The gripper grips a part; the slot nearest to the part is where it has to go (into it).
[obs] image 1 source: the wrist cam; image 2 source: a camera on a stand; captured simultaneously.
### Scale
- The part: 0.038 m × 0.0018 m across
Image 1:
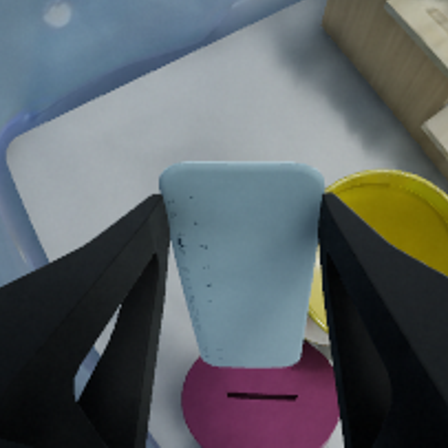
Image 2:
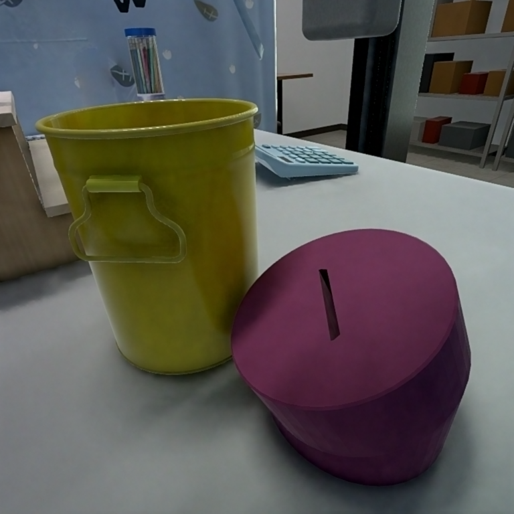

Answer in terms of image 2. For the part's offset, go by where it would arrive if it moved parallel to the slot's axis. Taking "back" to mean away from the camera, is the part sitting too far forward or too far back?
too far forward

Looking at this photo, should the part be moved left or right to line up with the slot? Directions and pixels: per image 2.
It should be moved left.
